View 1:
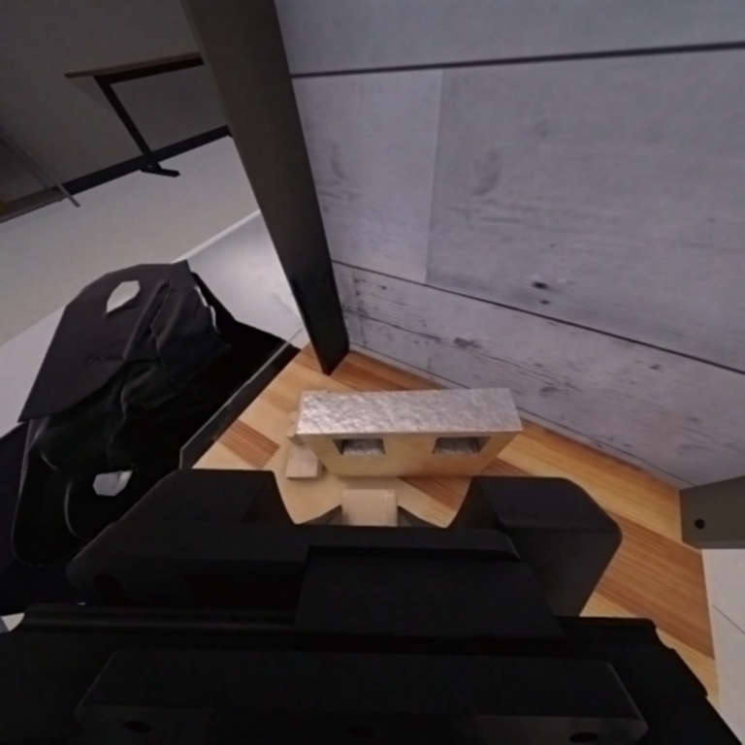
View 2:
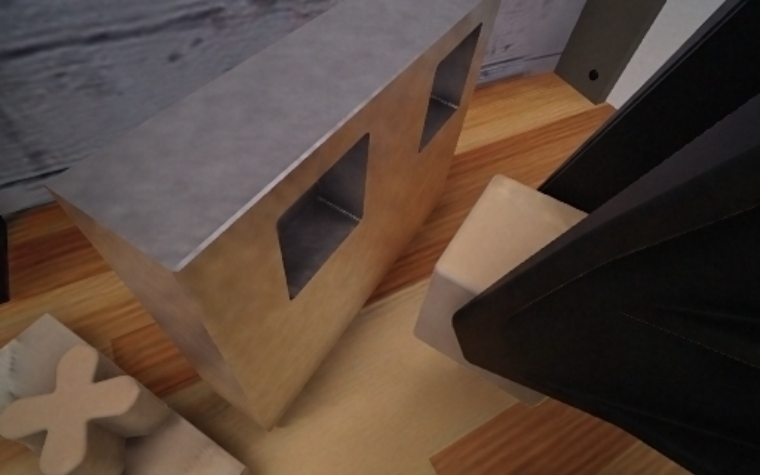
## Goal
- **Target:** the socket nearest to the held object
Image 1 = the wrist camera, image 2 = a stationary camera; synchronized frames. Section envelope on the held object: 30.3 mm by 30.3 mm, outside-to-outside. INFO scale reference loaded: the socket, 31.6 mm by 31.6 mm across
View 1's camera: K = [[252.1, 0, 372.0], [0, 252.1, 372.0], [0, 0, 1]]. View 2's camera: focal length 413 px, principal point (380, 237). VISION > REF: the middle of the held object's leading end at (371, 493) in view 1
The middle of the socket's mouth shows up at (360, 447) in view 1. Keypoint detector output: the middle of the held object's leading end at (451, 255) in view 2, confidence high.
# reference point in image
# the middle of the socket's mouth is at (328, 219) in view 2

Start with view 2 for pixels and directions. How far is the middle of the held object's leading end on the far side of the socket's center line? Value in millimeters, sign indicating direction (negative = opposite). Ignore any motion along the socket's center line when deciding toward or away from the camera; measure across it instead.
+5.1

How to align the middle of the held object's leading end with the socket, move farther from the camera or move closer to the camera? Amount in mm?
5.1 mm closer

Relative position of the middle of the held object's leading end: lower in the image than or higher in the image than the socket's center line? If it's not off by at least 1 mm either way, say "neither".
higher

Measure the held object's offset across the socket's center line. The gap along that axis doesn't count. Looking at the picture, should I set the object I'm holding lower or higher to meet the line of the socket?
lower

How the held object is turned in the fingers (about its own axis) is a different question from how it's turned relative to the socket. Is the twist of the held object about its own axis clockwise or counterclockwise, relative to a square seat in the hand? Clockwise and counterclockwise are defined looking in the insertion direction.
counterclockwise

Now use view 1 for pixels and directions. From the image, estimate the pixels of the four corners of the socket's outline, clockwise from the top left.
(331, 439), (382, 438), (385, 454), (341, 455)

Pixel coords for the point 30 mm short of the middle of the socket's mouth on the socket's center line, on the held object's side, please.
(358, 497)

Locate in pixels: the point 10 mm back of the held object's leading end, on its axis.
(371, 512)

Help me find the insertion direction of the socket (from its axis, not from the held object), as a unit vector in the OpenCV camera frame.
[0.02, -0.82, 0.58]

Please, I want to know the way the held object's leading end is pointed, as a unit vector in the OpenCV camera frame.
[0.02, -0.81, 0.59]

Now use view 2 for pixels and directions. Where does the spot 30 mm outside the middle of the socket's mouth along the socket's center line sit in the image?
(445, 285)

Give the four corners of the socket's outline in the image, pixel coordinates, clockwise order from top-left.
(275, 220), (370, 128), (362, 219), (290, 303)

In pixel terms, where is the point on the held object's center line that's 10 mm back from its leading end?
(492, 277)

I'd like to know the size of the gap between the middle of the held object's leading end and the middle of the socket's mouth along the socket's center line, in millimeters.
27.9

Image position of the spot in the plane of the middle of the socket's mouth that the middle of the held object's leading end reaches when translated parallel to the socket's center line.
(348, 200)

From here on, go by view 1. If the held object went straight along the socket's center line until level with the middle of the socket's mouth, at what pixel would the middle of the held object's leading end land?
(372, 447)

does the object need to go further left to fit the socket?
yes

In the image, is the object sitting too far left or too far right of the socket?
Right

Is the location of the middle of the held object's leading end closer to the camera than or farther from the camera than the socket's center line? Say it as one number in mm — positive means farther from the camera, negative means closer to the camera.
-0.3
